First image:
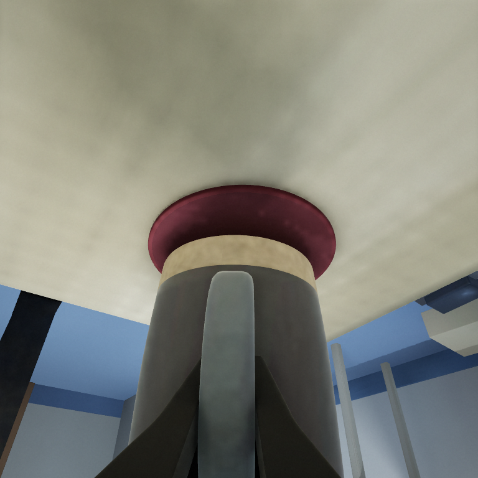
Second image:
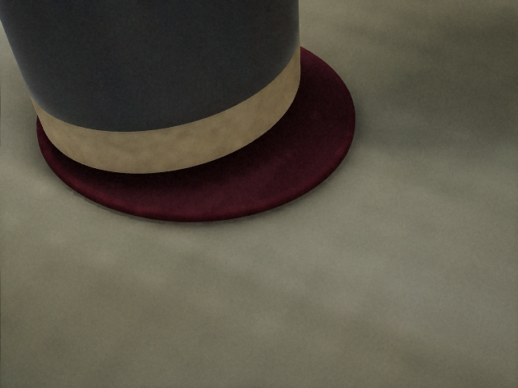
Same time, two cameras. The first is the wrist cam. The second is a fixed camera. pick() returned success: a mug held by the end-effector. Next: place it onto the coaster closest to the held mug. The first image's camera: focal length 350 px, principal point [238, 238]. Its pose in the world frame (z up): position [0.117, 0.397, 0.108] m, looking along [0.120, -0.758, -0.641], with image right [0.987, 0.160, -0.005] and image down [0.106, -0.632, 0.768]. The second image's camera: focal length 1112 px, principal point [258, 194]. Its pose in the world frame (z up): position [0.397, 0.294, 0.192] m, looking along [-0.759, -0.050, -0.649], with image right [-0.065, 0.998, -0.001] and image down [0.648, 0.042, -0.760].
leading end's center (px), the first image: [238, 274]
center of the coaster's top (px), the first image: [241, 256]
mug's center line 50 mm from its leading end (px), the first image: [236, 379]
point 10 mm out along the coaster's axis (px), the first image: [241, 273]
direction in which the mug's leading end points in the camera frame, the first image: [0.02, -0.84, 0.54]
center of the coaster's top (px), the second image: [197, 109]
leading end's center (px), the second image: [171, 92]
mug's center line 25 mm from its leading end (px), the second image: [154, 16]
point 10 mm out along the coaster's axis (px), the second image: [196, 80]
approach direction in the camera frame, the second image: [0.00, 0.76, 0.65]
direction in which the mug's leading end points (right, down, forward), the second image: [0.13, 0.75, 0.64]
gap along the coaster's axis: 5.4 mm
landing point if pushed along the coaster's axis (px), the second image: [172, 107]
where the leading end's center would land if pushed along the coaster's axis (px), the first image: [238, 265]
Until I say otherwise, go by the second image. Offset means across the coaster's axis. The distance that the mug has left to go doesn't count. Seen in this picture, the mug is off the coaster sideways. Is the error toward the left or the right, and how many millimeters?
Toward the left, 7.2 mm
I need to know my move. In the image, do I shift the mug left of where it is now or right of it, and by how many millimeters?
Right of it, 7.2 mm
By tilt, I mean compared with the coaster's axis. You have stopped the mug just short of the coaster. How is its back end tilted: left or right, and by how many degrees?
Left, 7°
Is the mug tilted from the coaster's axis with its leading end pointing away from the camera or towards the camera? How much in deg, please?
towards, 1°
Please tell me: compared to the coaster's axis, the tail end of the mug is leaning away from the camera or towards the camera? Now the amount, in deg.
away, 1°
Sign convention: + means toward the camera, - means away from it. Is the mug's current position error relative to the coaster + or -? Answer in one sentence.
The error is -.
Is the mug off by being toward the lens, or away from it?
Away from the lens, 1.6 mm.
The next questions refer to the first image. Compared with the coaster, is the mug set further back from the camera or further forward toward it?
Further back
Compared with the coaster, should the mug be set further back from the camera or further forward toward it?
Further forward
